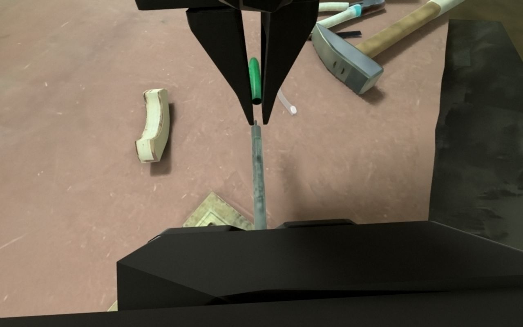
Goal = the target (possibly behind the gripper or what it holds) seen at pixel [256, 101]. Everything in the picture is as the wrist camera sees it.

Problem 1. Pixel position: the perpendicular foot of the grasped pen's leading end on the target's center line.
[258, 120]

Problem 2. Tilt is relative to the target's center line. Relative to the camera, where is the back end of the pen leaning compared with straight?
Toward the camera

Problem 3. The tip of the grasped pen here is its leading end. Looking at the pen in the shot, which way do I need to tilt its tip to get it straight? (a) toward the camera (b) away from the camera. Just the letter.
a

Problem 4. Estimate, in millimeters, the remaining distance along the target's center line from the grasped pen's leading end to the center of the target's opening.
18.3 mm

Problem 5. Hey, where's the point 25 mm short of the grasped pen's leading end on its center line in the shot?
[256, 149]

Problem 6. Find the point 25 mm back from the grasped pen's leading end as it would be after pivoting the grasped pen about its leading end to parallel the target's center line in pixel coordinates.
[257, 149]

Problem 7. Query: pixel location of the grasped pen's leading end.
[255, 120]

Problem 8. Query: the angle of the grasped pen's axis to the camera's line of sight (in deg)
52°

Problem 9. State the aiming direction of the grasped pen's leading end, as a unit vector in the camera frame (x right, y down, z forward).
[-0.05, -0.90, 0.43]

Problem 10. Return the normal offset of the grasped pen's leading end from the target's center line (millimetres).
2.2 mm

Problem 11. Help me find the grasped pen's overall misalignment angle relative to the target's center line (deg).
3°
